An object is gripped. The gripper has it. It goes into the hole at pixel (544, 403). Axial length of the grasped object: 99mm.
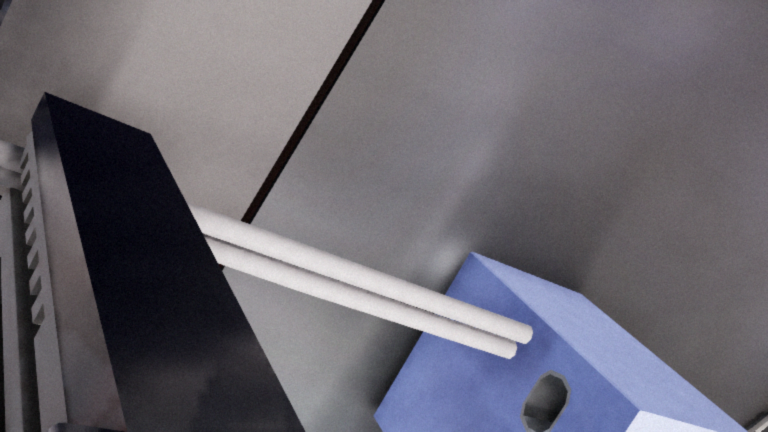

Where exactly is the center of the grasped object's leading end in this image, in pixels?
(520, 342)

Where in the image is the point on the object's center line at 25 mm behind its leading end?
(394, 299)

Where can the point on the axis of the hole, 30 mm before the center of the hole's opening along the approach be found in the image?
(400, 366)

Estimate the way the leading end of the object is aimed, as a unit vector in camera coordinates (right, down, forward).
[0.80, 0.33, 0.49]

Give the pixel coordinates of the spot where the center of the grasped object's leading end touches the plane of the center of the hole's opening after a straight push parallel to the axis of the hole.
(550, 352)

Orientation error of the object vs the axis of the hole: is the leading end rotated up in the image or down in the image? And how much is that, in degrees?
1° down

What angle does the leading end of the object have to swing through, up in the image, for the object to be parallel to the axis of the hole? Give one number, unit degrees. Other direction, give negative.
1

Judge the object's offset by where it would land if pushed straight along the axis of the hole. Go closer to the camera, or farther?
Closer.

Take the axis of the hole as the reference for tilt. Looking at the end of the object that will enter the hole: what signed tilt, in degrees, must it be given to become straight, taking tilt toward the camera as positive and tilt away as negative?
-3°

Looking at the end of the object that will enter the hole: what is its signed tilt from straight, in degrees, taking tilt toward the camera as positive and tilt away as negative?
3°
